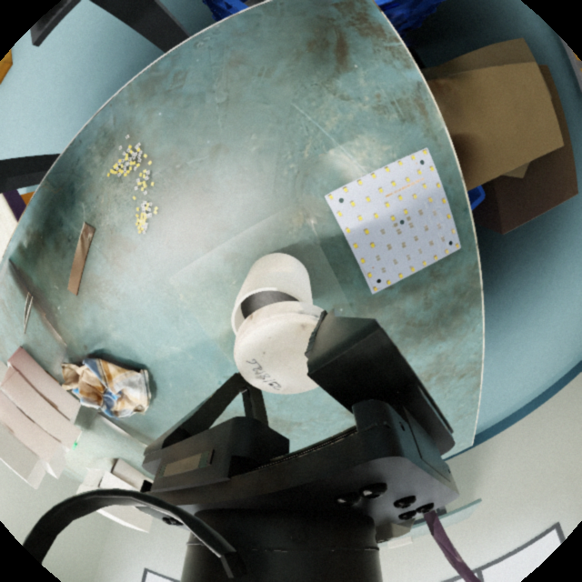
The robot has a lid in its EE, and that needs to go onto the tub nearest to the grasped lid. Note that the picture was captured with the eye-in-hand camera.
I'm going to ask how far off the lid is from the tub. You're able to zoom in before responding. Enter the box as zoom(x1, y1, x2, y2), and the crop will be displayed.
zoom(180, 220, 400, 440)
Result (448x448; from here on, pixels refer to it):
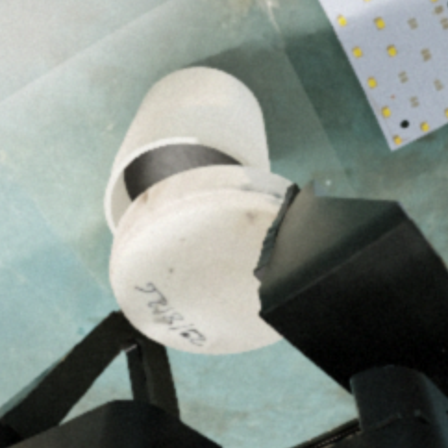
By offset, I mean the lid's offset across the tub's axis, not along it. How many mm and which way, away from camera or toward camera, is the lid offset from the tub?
2.4 mm away from the camera.
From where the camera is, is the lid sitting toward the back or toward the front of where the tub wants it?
back
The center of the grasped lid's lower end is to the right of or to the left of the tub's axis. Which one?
right
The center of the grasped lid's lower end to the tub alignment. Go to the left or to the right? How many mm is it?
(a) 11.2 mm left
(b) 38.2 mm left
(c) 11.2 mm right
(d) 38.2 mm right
a
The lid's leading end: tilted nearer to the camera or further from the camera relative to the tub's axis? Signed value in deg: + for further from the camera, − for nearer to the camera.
-5
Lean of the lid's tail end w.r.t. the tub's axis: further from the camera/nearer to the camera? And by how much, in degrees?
5° further
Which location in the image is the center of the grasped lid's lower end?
x=220, y=252
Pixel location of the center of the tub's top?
x=187, y=213
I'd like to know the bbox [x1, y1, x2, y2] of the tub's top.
[104, 137, 271, 277]
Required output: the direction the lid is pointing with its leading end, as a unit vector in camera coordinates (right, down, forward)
[-0.08, -0.51, 0.85]
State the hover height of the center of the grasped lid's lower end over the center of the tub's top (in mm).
15.2
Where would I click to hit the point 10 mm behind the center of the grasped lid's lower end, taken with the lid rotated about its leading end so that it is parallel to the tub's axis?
x=219, y=274
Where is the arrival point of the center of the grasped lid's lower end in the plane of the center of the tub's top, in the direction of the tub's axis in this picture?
x=221, y=223
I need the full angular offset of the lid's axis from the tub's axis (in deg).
8
